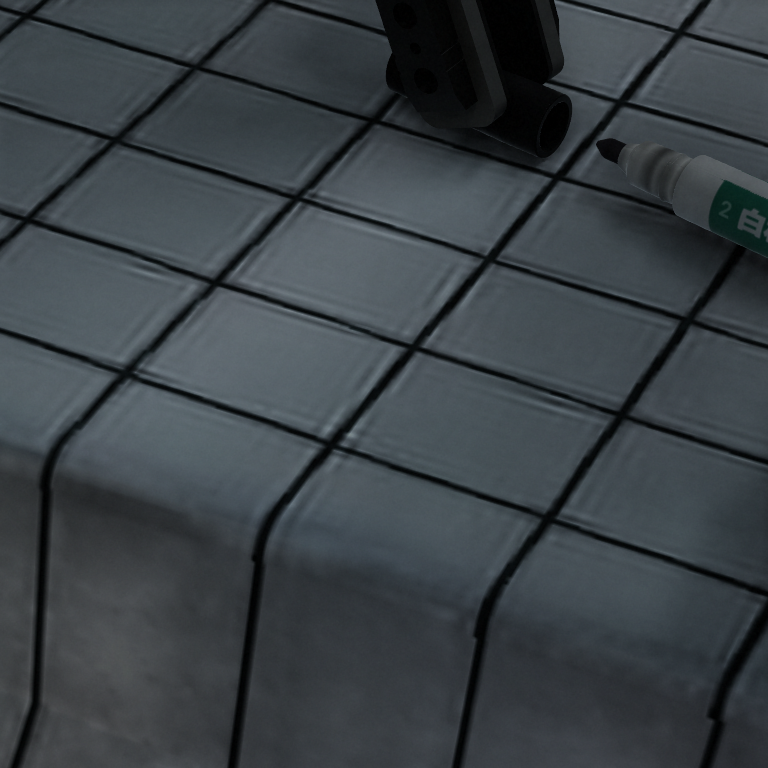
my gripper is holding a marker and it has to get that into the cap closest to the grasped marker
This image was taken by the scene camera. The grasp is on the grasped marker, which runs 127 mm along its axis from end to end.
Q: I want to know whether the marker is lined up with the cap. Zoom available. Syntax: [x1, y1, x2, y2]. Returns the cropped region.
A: [510, 30, 750, 270]
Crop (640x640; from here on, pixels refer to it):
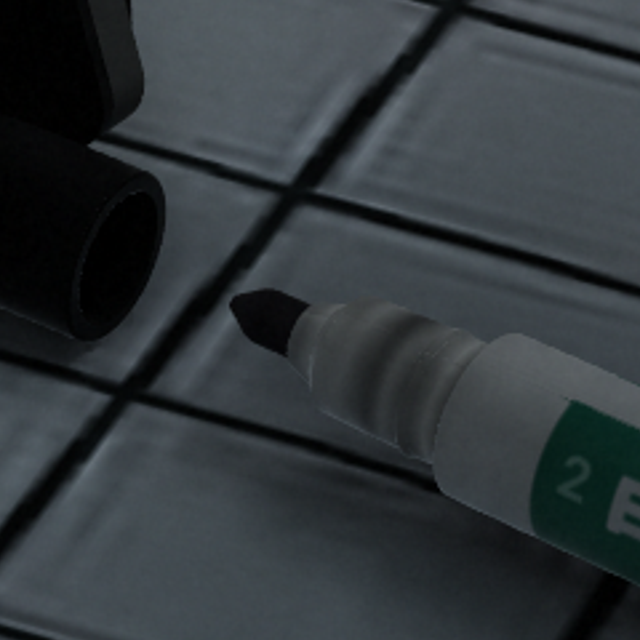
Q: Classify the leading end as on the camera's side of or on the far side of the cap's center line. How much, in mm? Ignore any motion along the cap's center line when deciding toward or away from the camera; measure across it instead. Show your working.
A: Leading end at (232, 301), cap at (118, 258)
Gap along the axis ≈ 13.5 mm
Pushed straight in, it lands at (100, 246)
Its miss has a component of 21.3 px towards the camera
Scale that way ≈ 4.94 px/mm
Offset = 21.3 / 4.94 = 4.3 mm
So: Camera's side, 4.3 mm
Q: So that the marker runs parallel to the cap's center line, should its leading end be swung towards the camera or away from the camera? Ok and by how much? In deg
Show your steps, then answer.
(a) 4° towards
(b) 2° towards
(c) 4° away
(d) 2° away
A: If it were straight, the marker would be seen about 66° from end-on
It's seen about 62° from end-on
Its rear end leans 66 - 62 = 4° towards the camera, so its leading end points away from the camera
So: a
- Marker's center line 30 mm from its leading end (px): (522, 432)
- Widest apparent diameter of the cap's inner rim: 140 px
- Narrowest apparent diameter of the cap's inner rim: 59 px
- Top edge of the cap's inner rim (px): (145, 193)
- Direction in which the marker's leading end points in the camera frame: [-0.77, -0.40, 0.50]
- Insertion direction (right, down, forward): [-0.81, -0.39, 0.44]
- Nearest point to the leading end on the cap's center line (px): (250, 313)
